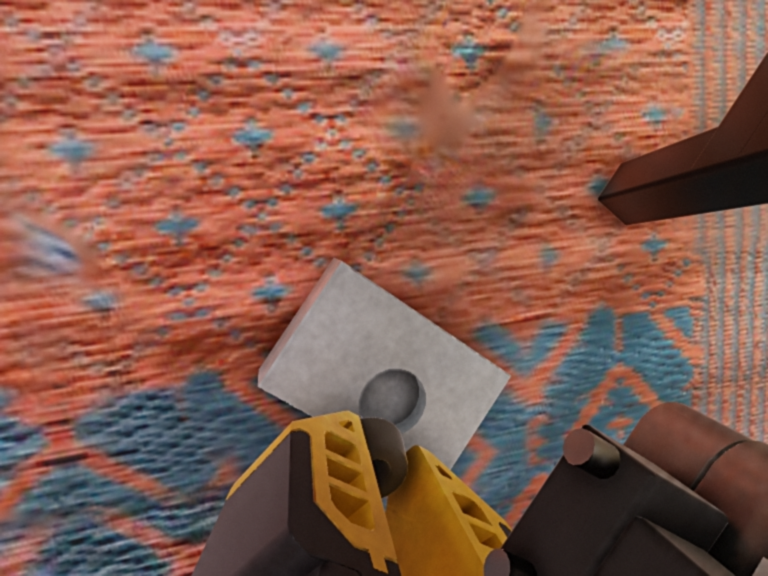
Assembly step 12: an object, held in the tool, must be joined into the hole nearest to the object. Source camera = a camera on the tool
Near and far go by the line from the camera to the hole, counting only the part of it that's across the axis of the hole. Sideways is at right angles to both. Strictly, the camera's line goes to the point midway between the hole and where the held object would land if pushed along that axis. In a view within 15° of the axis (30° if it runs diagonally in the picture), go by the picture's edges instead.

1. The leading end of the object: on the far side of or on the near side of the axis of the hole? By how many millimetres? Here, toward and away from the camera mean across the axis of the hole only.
2.8 mm to the far side
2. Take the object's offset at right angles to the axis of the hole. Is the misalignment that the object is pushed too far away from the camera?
Yes
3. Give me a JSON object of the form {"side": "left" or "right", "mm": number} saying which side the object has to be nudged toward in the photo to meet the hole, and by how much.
{"side": "right", "mm": 15.9}
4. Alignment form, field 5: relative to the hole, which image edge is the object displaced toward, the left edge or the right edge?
Left edge
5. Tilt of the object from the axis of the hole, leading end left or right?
Right
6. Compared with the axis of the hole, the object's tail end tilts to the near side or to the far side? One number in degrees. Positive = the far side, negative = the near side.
+13
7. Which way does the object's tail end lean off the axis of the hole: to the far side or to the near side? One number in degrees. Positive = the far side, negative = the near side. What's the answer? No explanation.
+13
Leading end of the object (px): (366, 445)
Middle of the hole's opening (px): (393, 402)
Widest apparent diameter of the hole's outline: 71 px
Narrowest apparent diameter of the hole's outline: 64 px
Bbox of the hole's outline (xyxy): [358, 369, 425, 435]
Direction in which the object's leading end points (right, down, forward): [-0.21, -0.38, 0.90]
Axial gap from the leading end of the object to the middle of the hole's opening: 11.7 mm
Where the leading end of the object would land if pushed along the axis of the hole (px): (359, 431)
